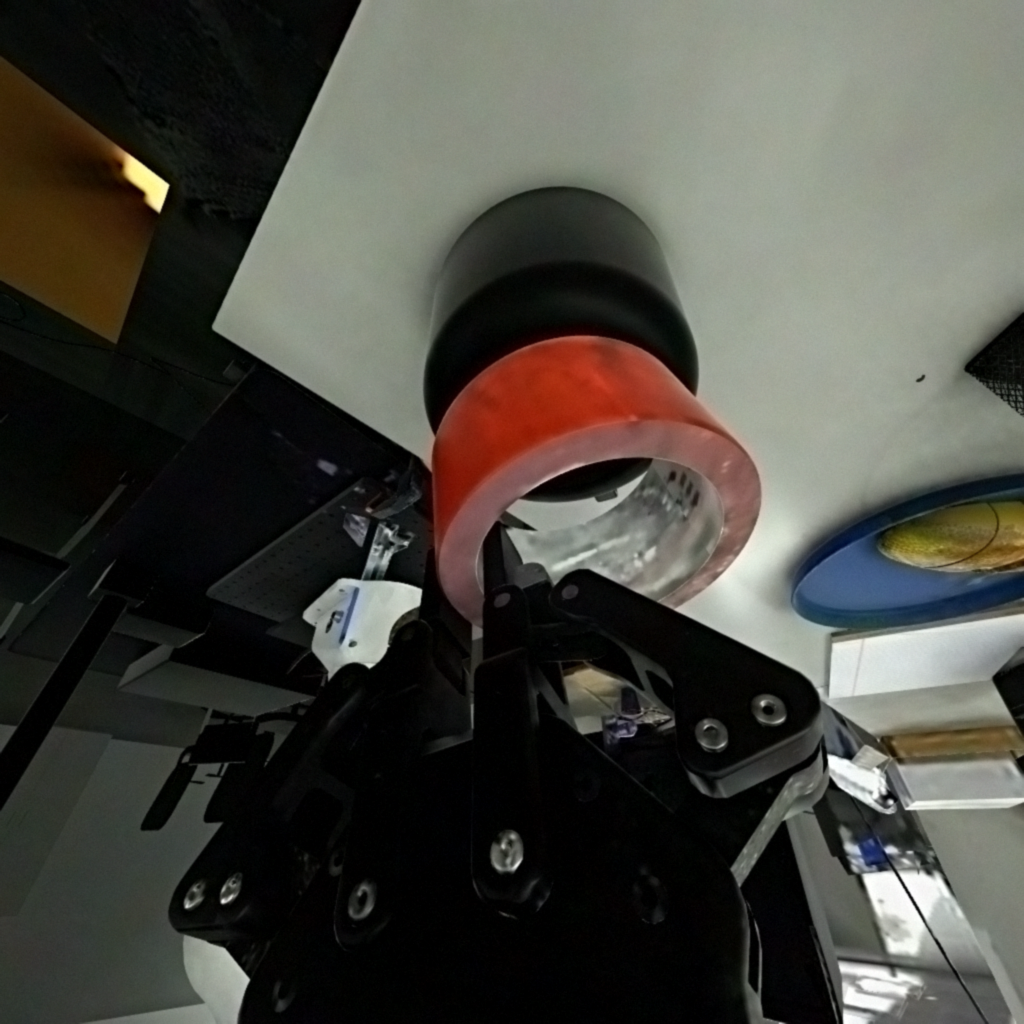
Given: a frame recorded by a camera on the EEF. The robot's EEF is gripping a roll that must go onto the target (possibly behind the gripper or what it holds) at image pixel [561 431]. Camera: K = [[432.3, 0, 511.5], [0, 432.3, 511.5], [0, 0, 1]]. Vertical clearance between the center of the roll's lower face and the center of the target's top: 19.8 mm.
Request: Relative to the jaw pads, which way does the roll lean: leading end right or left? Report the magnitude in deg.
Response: 1° right
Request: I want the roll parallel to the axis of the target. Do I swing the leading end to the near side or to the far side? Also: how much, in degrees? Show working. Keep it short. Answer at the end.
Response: Leading end at (561, 462)
30 mm back along its center line: (583, 516)
If it were straight, that would be at (567, 524)
The difference has a component of 5.0 px to the near side
At about 1.78 px/mm, that's 5.0 / 1.78 = 2.8 mm
Its rear end leans asin(2.8 / 30) = 5° that way, so its leading end points to the far side
Answer: 5° to the near side
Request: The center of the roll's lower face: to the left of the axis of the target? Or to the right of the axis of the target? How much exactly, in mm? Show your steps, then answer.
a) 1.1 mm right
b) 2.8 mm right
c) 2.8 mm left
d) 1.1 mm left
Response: Leading end at (561, 462), target at (561, 431)
Gap along the axis ≈ 19.8 mm
Pushed straight on, it lands at (558, 428)
Its miss has a component of 2.7 px left
Scale that way ≈ 2.42 px/mm
Offset = 2.7 / 2.42 = 1.1 mm
Answer: d
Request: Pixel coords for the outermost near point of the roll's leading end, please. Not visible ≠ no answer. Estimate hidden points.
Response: (546, 337)
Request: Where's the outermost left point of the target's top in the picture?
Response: (466, 442)
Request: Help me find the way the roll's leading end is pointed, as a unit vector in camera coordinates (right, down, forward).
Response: [-0.16, -0.69, 0.71]
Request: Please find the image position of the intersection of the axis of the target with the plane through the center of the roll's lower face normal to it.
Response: (564, 465)
